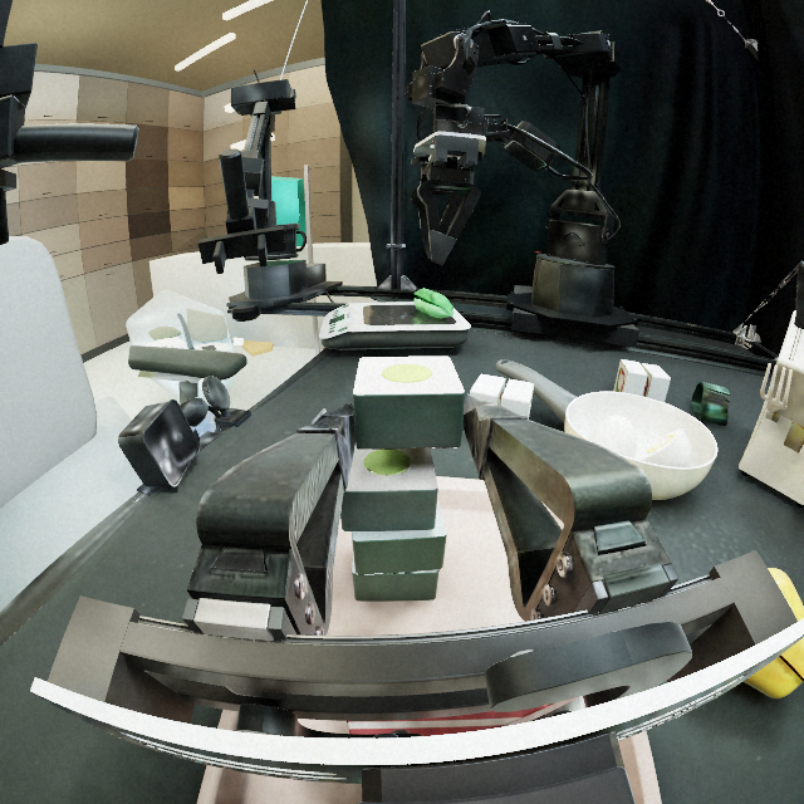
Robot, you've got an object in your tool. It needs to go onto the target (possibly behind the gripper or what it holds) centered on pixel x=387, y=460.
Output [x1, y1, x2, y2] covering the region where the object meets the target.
[240, 270, 510, 540]
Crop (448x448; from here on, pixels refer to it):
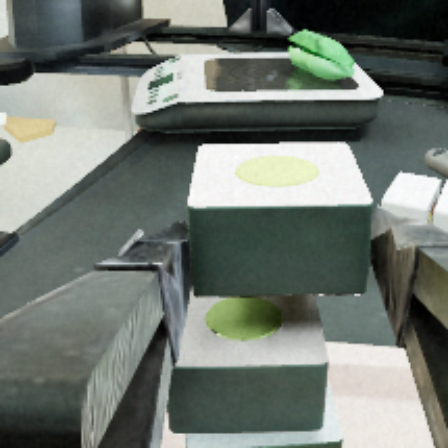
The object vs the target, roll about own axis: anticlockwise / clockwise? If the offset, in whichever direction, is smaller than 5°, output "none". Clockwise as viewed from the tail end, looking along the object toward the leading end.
none
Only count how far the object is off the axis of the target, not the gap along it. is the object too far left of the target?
no
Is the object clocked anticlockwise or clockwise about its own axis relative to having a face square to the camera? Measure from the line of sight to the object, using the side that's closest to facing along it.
anticlockwise
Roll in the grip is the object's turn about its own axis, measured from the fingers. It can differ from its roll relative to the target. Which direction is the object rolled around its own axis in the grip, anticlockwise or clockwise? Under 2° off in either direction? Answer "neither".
neither
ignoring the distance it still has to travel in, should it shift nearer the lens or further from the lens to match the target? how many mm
nearer the lens, 3.5 mm
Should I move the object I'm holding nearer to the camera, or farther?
I should move it nearer.
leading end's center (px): (276, 255)
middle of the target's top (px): (244, 316)
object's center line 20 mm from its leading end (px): (277, 175)
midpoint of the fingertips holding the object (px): (277, 230)
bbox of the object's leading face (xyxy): [192, 220, 368, 300]
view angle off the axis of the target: 56°
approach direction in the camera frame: [-0.01, 0.90, 0.44]
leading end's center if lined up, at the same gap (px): (243, 263)
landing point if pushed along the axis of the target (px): (275, 308)
